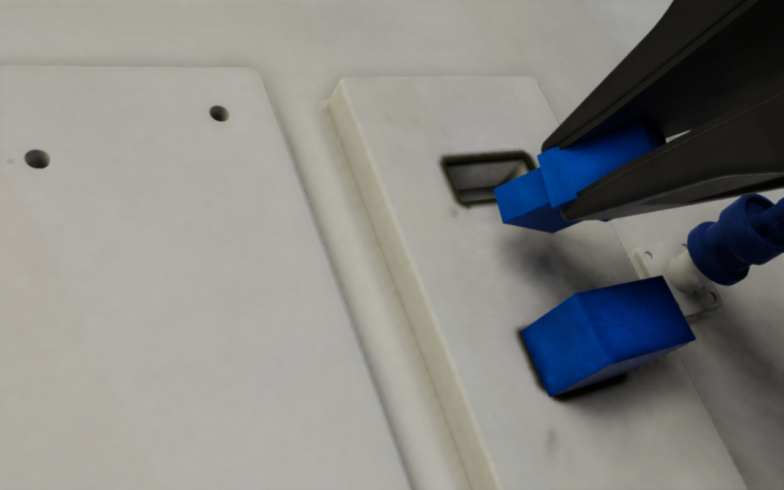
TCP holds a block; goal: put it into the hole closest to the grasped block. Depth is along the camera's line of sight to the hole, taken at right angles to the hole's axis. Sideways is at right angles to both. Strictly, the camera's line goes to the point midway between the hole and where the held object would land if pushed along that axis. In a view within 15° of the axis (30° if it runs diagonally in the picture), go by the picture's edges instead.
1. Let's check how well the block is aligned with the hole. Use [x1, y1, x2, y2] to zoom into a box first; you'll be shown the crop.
[360, 160, 650, 450]
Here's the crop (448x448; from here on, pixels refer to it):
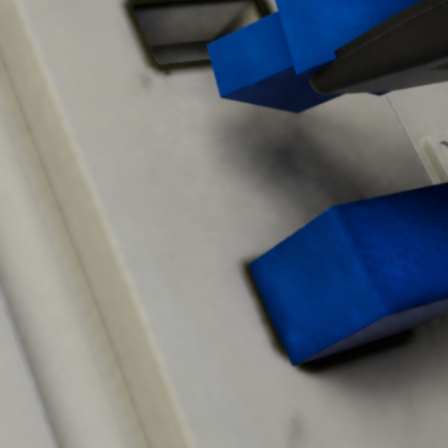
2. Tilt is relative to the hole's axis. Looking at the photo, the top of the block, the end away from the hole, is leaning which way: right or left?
right
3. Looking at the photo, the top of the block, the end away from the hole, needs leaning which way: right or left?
left
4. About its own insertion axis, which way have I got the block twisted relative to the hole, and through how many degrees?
Clockwise, through 3 degrees.
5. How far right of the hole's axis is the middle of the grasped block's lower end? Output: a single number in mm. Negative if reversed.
8.3
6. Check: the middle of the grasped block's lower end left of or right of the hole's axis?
right
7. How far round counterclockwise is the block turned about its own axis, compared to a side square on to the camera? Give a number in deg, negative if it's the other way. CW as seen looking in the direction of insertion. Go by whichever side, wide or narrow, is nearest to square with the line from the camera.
-18
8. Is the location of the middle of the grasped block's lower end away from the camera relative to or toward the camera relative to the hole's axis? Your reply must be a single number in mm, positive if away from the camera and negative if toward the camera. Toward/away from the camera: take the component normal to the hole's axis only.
-9.9
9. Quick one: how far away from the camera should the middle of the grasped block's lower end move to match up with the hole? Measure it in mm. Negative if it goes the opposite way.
9.9
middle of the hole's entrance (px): [209, 27]
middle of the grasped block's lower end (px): [253, 80]
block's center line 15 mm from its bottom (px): [371, 28]
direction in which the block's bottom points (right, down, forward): [-0.74, 0.35, 0.58]
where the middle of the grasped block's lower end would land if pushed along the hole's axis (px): [218, 114]
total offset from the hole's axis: 12.9 mm
